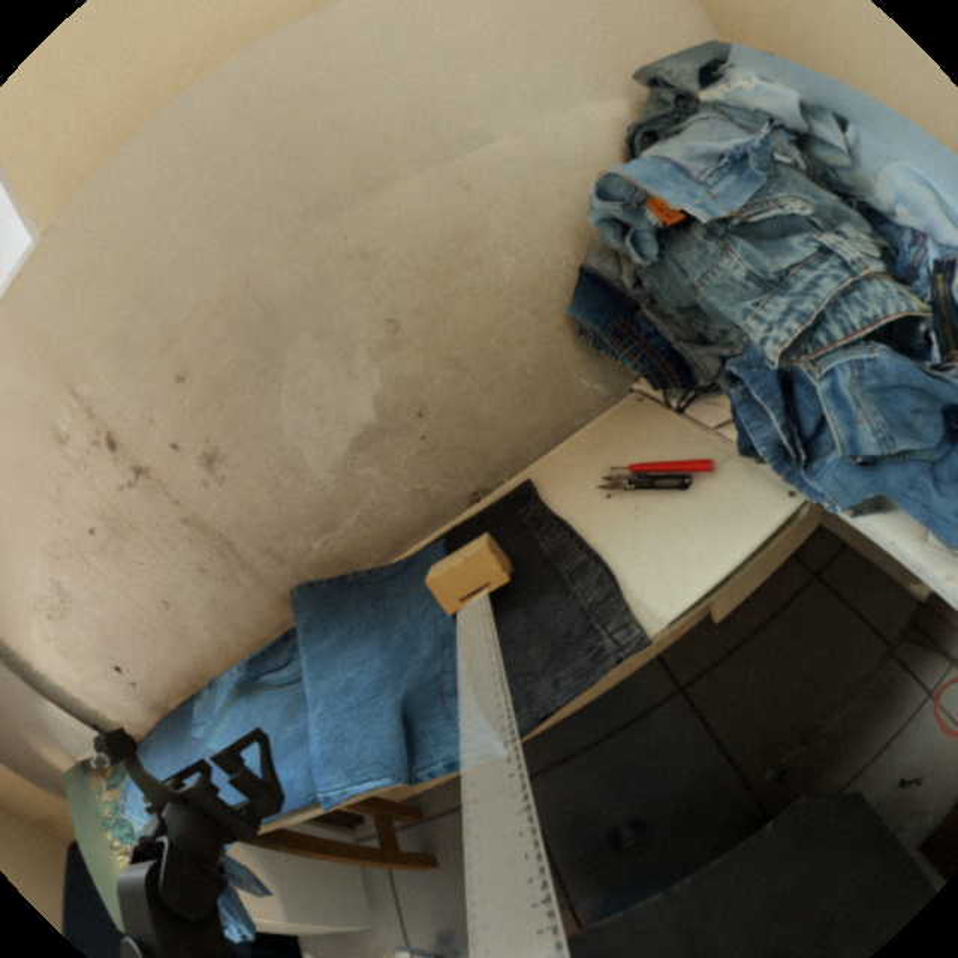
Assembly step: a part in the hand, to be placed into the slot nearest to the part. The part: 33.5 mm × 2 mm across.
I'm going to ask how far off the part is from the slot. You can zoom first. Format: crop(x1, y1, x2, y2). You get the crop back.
crop(430, 510, 580, 660)
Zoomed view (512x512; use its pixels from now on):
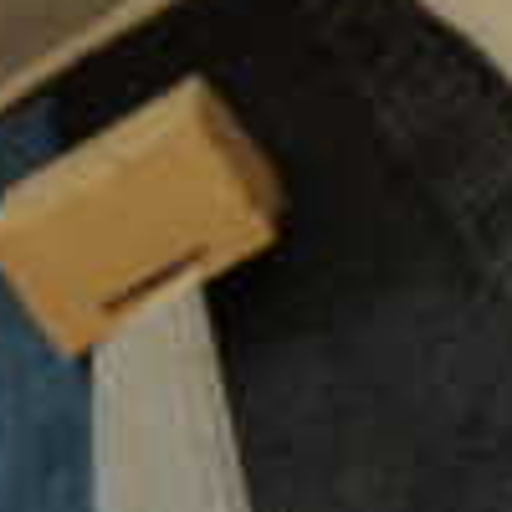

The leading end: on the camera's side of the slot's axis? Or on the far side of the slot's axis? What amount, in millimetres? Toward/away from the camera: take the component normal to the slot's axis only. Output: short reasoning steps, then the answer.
Leading end at (145, 309), slot at (157, 279)
Gap along the axis ≈ 35.4 mm
Pushed straight in, it lands at (151, 258)
Its miss has a component of 20.1 px towards the camera
Scale that way ≈ 3.5 px/mm
Offset = 20.1 / 3.5 = 5.7 mm
Answer: Camera's side, 5.7 mm

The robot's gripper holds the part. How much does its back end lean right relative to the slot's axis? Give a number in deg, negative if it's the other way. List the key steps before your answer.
Leading end at (145, 309)
50 mm back along its center line: (155, 399)
If it were straight, that would be at (133, 400)
The difference has a component of 21.5 px right
At about 4.81 px/mm, that's 21.5 / 4.81 = 4.5 mm
Its back end leans asin(4.5 / 50) = 5° that way, so its leading end points left
Answer: 5

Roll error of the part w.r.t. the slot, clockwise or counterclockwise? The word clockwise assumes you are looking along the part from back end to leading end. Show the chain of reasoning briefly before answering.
Across its leading end, its midline runs from (94, 353) to (196, 265)
Matched to the slot, that would run from (87, 344) to (203, 273)
So it's rolled about 10° counterclockwise
Answer: Counterclockwise

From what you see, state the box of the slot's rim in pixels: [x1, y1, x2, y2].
[99, 241, 209, 313]

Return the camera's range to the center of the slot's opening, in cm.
39.0 cm

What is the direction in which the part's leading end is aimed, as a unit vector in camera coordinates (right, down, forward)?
[-0.06, -0.11, 0.99]

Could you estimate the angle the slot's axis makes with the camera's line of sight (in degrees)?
22 degrees

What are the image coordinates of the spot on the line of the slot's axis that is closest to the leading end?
(151, 332)
